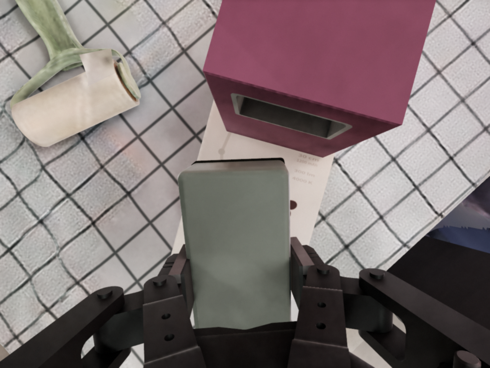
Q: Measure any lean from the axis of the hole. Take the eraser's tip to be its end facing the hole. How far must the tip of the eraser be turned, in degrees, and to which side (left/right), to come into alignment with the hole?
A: 17.7 degrees, right
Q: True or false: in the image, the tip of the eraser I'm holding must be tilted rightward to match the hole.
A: True
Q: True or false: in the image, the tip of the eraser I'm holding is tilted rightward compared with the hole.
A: False
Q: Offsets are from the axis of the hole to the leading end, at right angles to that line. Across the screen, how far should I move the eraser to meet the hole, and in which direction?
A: 18.0 mm to the right
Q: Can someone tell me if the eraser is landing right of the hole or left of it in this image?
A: It's landing left of it.
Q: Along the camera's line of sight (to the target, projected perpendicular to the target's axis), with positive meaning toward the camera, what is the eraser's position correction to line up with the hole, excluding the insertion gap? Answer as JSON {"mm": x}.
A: {"mm": -3.4}
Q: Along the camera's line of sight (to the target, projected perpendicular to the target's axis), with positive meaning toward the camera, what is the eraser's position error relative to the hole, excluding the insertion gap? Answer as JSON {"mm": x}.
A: {"mm": 3.4}
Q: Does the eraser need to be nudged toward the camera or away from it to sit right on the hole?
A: Away from it
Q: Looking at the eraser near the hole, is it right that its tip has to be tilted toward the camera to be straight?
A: No
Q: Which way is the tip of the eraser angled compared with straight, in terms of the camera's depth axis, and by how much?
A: Toward the camera, 16.5°
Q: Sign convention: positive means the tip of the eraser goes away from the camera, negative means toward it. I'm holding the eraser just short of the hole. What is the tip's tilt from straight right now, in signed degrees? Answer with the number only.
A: -16.5
